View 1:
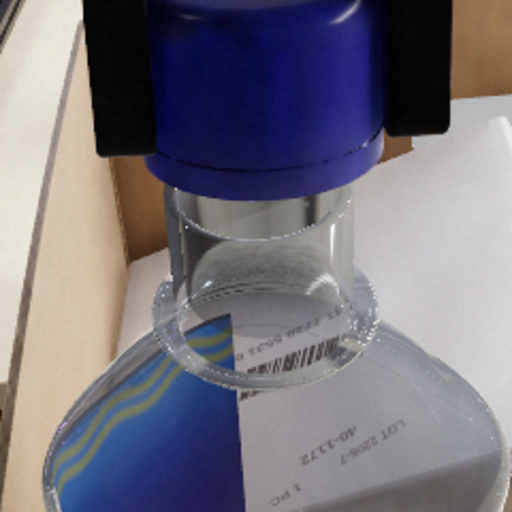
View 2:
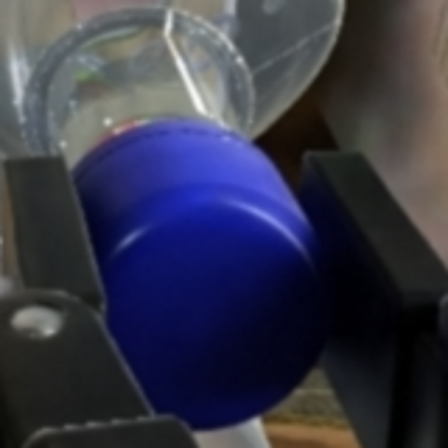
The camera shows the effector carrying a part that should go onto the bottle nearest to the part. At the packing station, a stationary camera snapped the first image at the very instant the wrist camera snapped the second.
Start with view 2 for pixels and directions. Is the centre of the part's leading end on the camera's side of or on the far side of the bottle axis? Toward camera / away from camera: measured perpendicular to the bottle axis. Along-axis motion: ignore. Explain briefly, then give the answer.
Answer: View 2: leading end at (169, 235), bottle at (157, 192)
View 1: leading end at (261, 149), bottle at (257, 188)
Let g be the gap along the axis, d the offset away from view 2's camera, and s the offset to the right in view 2
s ≈ 0.2 mm
In view 2 it looks 5.5 mm out along the axis: 0.55 g + 0.83 d = 5.5
In view 1 it looks 5.0 mm out along the axis: 0.81 g - 0.55 d + 0.19 s = 5.0
Solving: g = 7.3 mm, d = 1.8 mm
=> far side
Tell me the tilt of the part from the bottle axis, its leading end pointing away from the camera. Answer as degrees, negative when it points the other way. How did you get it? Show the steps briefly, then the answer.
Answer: If it were straight, the part would be seen about 35° from end-on
It's seen about 27° from end-on
Its back end leans 35 - 27 = 8° towards the camera, so its leading end points away from the camera
=> 8
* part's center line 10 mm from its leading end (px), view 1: (258, 76)
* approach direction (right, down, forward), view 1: [0.11, 0.81, 0.57]
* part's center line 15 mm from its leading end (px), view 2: (192, 292)
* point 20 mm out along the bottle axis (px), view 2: (180, 287)
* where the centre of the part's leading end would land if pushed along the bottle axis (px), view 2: (161, 202)
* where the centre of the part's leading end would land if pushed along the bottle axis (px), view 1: (263, 195)
